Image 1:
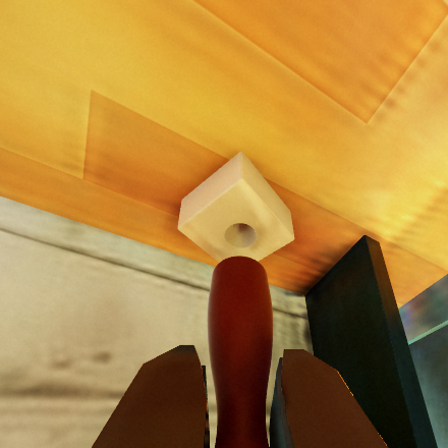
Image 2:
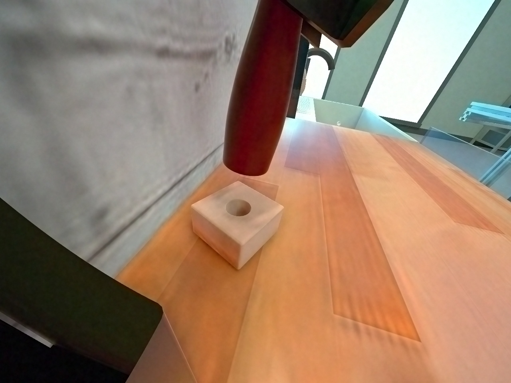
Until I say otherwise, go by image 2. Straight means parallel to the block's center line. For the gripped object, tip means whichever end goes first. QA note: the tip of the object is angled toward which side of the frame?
Left
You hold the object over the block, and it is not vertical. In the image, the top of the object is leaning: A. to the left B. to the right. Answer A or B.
B
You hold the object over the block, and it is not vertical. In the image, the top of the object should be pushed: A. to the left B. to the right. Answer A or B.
A
